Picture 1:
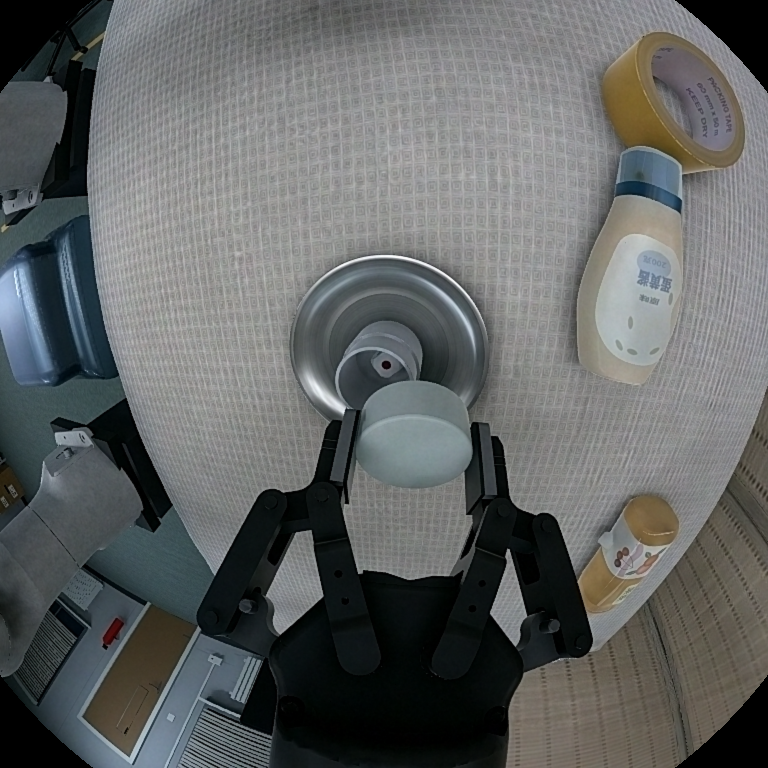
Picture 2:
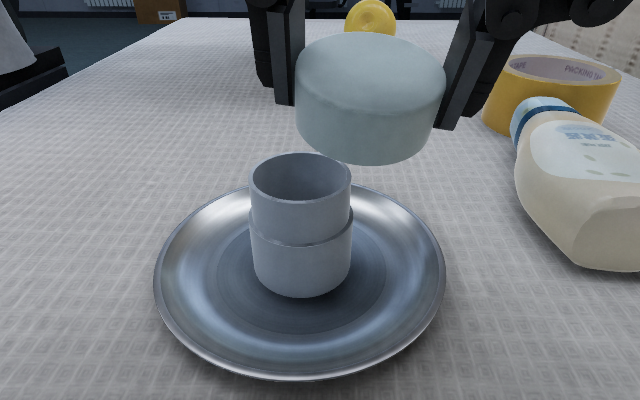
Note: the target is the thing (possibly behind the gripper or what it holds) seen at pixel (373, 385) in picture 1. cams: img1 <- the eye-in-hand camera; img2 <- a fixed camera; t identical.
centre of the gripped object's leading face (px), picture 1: (414, 421)
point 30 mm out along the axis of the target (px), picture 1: (362, 411)
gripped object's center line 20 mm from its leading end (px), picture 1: (413, 454)
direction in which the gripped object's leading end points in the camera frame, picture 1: [0.09, -0.64, 0.76]
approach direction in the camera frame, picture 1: [0.16, -0.41, 0.90]
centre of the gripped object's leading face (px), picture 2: (362, 119)
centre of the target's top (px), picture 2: (300, 174)
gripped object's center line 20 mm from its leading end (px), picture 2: (370, 72)
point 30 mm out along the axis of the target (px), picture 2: (298, 108)
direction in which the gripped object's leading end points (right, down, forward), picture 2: [-0.05, 0.65, 0.76]
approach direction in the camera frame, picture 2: [-0.01, 0.83, 0.56]
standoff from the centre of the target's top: 28.1 mm
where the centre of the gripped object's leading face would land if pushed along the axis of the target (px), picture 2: (357, 182)
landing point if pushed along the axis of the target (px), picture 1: (418, 395)

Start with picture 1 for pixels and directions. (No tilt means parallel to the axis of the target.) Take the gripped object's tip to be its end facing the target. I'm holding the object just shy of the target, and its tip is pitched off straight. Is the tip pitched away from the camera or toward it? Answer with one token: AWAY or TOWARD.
TOWARD

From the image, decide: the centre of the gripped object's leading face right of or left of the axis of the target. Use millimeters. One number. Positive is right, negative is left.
25.5

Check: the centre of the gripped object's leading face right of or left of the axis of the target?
right

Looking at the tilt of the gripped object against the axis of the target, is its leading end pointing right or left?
left

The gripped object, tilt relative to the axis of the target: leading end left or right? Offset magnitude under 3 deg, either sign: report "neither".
left

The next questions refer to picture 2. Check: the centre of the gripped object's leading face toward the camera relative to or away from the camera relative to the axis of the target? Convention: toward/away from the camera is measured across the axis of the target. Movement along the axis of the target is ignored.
toward
